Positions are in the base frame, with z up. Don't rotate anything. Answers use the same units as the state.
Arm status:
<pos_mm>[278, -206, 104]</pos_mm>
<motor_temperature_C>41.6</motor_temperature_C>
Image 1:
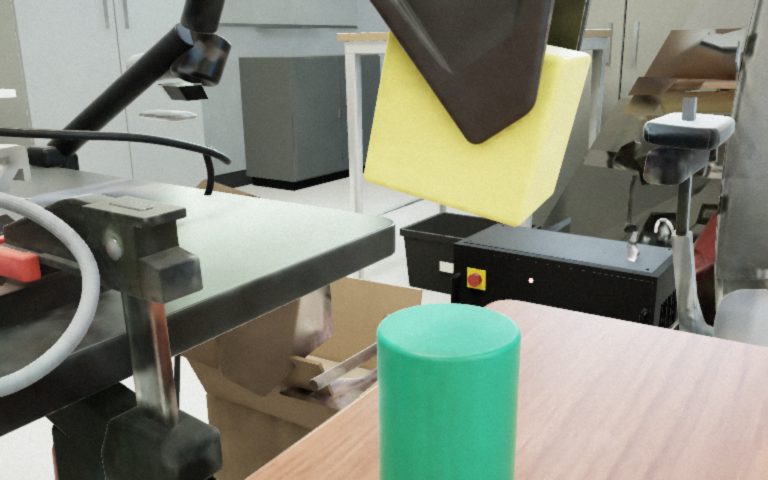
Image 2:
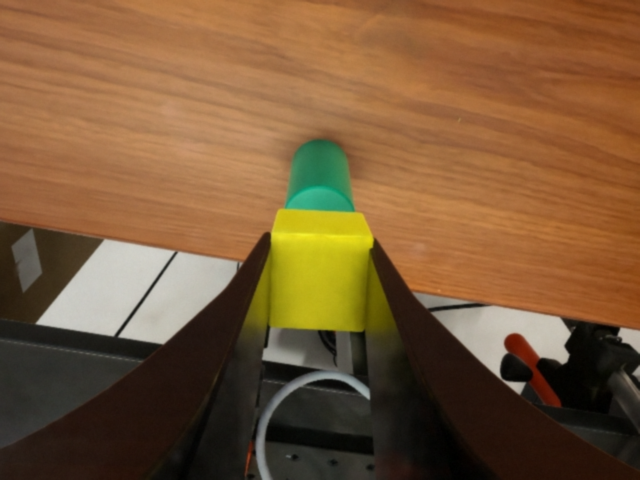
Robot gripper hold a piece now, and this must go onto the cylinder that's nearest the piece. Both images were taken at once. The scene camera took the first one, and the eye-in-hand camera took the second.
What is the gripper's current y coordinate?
-206 mm
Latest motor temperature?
41.6 C
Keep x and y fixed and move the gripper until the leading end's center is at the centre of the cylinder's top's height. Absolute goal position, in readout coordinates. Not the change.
[278, -206, 75]
